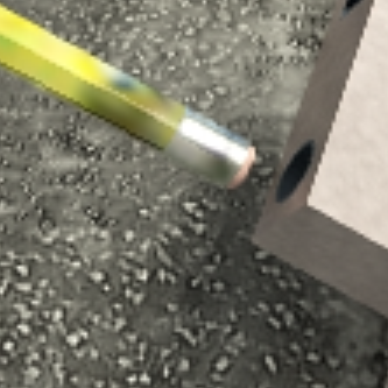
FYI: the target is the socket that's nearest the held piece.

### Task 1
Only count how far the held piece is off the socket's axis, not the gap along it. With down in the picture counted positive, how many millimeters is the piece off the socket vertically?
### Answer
2.8 mm

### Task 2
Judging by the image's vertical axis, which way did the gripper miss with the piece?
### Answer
Down
